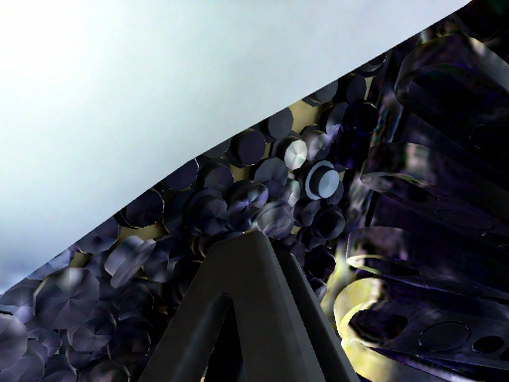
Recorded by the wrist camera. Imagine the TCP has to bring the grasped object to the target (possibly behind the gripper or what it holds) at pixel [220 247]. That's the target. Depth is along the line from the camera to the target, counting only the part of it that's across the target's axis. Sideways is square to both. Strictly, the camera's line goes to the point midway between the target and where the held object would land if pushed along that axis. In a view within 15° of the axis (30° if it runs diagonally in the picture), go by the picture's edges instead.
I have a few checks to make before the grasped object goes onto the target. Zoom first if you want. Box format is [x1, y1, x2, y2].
[170, 210, 270, 310]
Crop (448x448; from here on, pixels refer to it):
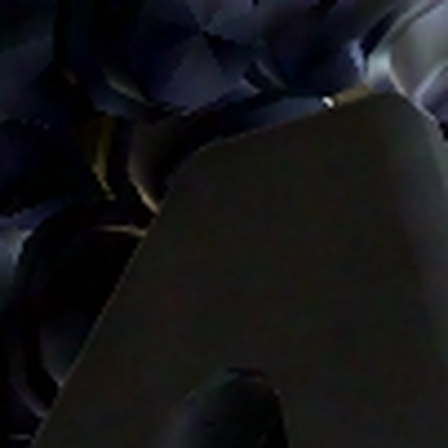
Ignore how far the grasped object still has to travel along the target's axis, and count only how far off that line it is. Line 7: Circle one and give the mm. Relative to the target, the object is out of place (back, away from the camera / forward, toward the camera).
Forward, toward the camera, 3.6 mm
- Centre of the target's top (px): (227, 167)
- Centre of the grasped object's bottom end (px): (259, 189)
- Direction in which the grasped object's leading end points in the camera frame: [-0.58, -0.37, 0.73]
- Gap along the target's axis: 7.0 mm
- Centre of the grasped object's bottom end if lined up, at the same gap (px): (289, 220)
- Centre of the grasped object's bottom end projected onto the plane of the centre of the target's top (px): (197, 137)
